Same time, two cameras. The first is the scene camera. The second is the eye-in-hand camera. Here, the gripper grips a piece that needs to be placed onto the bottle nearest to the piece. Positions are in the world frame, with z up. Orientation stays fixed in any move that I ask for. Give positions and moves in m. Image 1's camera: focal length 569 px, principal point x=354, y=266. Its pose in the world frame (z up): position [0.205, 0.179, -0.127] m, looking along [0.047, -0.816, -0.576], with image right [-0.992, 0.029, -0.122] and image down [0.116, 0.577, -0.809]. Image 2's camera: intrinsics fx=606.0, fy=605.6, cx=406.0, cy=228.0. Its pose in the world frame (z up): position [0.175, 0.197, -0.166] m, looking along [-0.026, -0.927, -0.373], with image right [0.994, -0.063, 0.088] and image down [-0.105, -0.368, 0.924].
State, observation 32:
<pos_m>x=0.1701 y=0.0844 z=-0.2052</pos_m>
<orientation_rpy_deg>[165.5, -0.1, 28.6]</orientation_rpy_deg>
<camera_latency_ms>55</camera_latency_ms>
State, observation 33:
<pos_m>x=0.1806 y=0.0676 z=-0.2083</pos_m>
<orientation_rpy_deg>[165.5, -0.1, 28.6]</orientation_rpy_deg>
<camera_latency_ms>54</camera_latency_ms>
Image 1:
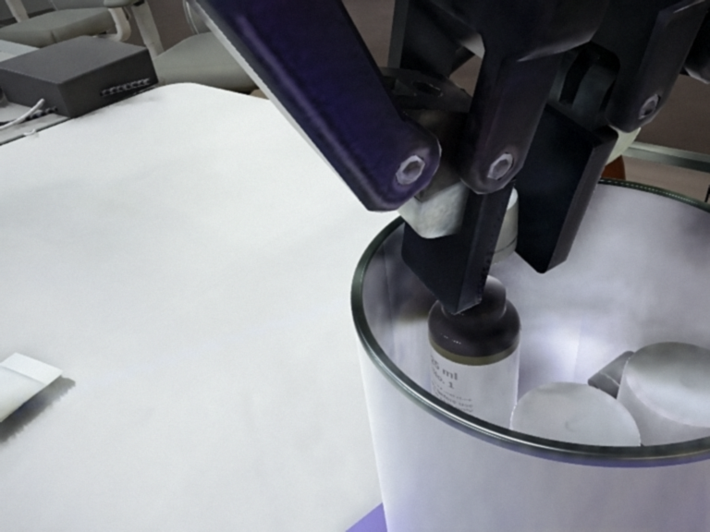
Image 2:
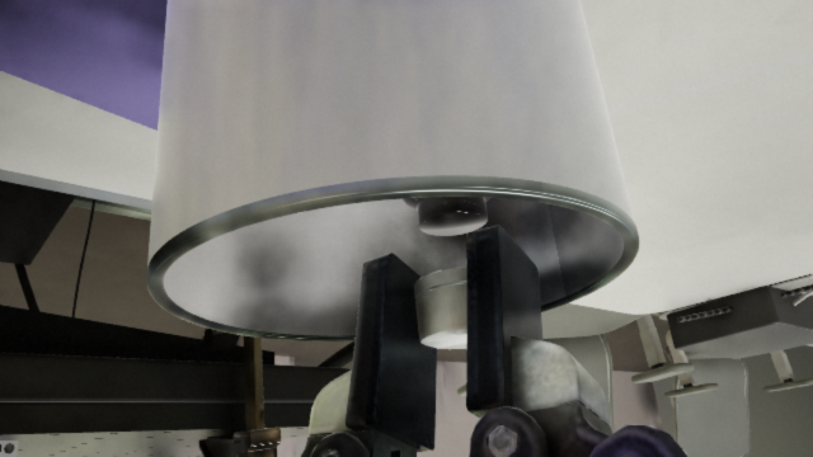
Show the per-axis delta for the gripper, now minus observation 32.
x=0.0105 y=-0.0168 z=-0.0031
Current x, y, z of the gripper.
x=0.1806 y=0.0676 z=-0.2083
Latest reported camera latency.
54 ms
